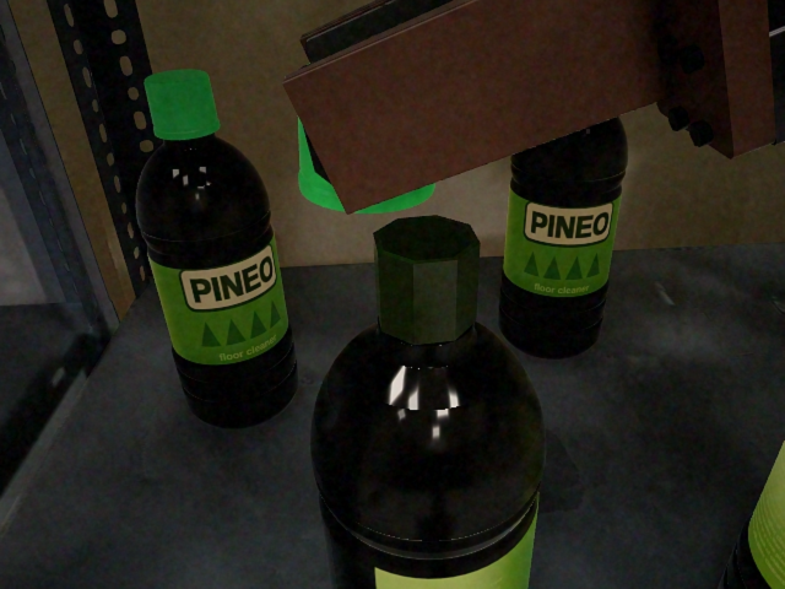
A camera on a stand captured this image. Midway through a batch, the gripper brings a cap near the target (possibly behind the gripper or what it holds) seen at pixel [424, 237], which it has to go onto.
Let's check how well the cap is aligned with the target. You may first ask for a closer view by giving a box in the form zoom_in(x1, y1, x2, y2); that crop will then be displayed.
zoom_in(240, 40, 620, 420)
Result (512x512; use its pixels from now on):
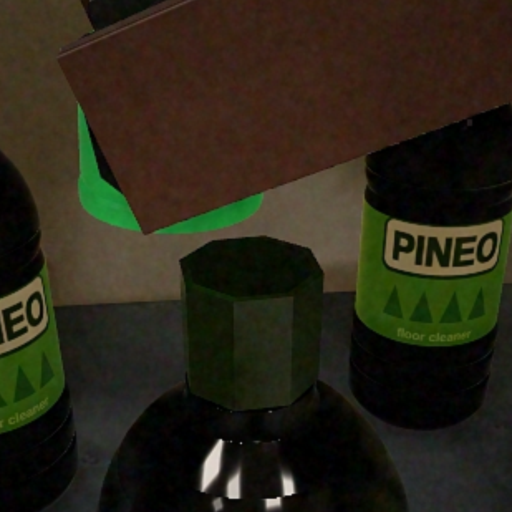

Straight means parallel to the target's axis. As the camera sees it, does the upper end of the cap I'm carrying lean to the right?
Yes

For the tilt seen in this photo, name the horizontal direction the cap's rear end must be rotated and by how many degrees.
Left, 3.4°

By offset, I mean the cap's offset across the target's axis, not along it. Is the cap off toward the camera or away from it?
away

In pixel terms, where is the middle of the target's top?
(249, 266)

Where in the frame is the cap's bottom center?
(171, 195)

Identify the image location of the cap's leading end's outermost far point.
(173, 163)

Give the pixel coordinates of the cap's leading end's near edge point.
(168, 234)

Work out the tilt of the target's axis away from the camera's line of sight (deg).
63.0 degrees

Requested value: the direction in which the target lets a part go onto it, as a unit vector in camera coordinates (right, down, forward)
[0.04, 0.85, 0.53]

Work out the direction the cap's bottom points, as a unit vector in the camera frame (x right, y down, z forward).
[-0.02, 0.84, 0.54]

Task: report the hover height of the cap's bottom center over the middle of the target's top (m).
0.0114 m

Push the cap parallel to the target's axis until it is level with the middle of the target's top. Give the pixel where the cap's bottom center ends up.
(175, 257)

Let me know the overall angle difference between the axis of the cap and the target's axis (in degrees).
3.4 degrees
